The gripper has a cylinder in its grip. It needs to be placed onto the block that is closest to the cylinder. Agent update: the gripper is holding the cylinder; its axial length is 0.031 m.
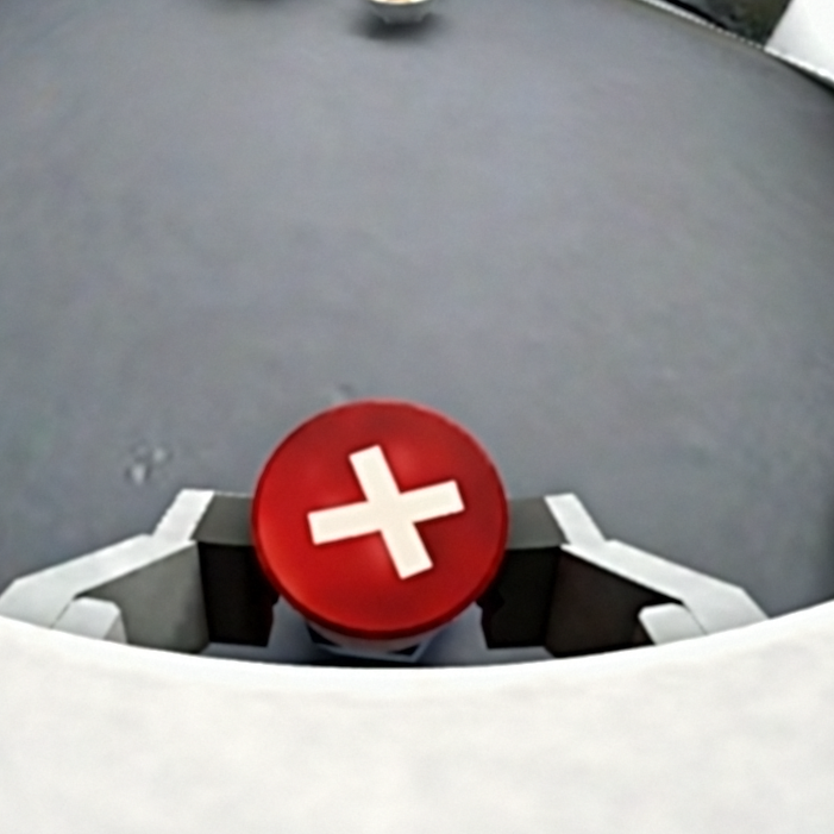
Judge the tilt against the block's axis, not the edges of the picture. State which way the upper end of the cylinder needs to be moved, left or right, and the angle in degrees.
Left, 5 degrees

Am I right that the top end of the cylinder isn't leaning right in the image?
No

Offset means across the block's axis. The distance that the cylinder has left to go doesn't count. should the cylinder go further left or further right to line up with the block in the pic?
further left
